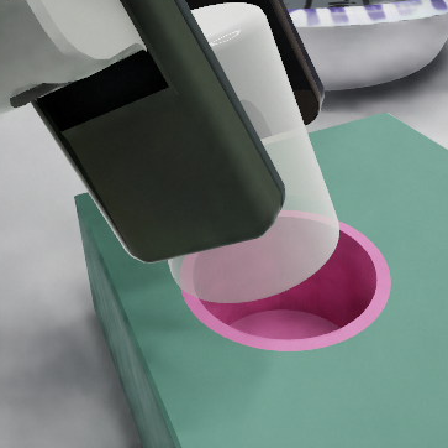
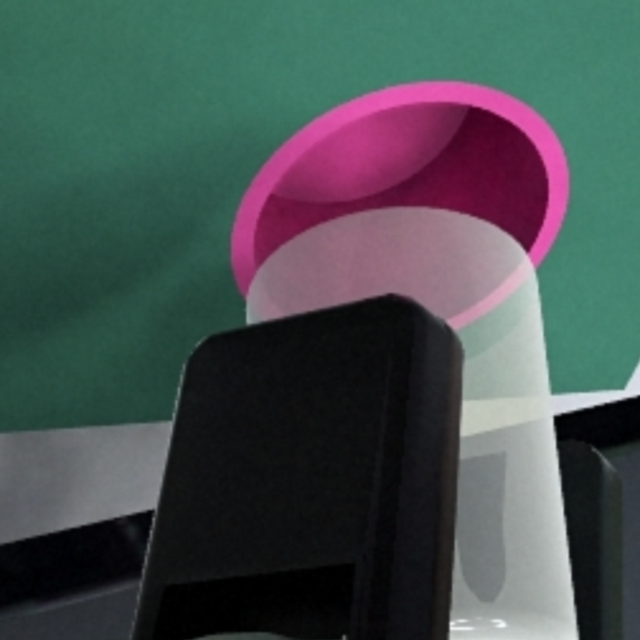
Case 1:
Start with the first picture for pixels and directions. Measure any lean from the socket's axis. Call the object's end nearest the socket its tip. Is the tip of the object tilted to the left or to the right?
The tip is tilted to the right.
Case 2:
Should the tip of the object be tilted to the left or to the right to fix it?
The tip should be tilted to the left.
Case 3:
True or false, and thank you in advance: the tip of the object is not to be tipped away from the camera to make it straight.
False
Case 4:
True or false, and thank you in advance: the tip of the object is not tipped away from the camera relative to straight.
True
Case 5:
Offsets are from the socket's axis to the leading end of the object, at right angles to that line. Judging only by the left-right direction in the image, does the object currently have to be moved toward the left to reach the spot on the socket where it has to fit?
No
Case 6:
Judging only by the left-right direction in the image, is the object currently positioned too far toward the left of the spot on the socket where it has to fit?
Yes
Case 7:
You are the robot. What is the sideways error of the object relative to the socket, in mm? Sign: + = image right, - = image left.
-4.4 mm
